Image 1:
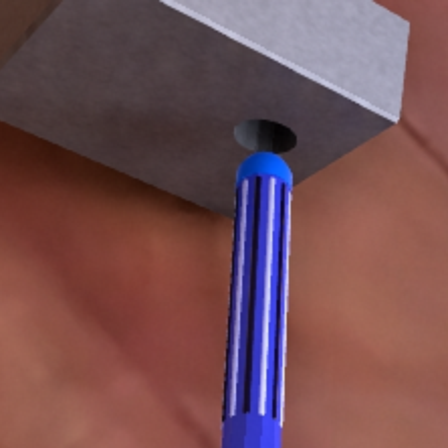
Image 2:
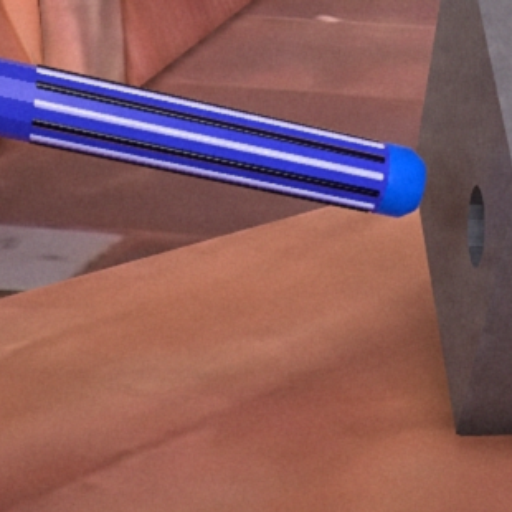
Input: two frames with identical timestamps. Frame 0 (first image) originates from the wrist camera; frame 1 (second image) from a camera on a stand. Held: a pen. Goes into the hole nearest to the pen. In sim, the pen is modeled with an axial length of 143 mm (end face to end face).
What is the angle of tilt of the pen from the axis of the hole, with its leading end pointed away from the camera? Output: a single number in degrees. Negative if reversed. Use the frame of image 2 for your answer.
7

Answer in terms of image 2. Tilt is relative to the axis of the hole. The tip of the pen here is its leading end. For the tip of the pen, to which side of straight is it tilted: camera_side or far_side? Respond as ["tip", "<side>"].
["tip", "far_side"]

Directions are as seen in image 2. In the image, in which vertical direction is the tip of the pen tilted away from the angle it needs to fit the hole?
Down

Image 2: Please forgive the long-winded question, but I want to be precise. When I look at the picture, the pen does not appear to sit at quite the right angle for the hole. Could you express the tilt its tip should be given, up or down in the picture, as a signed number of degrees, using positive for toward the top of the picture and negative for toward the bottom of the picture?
+10°

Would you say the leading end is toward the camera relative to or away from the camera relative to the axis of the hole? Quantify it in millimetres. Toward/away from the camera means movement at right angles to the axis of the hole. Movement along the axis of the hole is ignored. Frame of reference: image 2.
1.5 mm toward

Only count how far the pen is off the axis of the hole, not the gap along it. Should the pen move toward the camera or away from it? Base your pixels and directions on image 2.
away

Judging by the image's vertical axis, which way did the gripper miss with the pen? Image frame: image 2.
Up

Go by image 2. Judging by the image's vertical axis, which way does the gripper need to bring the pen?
Down
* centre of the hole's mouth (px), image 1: [265, 137]
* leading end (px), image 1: [264, 165]
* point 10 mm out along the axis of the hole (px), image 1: [255, 207]
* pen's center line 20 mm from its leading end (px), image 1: [258, 300]
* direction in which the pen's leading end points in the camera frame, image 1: [0.01, -0.89, 0.46]
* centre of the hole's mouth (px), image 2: [475, 227]
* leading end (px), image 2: [417, 186]
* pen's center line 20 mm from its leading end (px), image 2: [218, 143]
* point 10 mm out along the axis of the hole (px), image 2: [379, 226]
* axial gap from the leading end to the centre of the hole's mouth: 6.4 mm
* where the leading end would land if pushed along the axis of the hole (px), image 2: [479, 186]
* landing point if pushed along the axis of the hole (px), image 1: [270, 119]

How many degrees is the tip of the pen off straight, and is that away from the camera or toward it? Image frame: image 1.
12°, away from the camera
